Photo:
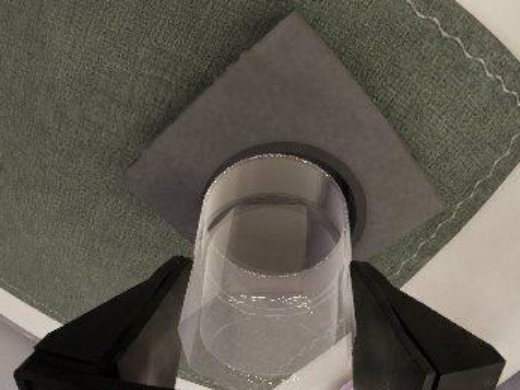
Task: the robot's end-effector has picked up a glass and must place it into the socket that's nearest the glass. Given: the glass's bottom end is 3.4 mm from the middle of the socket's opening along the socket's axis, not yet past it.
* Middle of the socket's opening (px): (283,219)
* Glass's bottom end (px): (274,222)
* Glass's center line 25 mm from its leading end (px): (273,249)
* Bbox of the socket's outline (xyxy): [210, 152, 356, 272]
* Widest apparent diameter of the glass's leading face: 146 px
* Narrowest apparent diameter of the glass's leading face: 124 px
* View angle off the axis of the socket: 35 degrees
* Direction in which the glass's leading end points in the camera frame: [0.10, -0.41, 0.91]
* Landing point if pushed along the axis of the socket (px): (274,219)
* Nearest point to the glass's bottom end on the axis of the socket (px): (283,223)

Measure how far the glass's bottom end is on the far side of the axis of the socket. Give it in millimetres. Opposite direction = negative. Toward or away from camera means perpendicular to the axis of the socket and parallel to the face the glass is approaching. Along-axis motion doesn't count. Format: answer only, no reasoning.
-0.2

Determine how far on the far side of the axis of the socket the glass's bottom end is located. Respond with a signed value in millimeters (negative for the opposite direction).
-0.2

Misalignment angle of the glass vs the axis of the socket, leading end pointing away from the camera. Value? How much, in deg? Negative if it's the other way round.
3
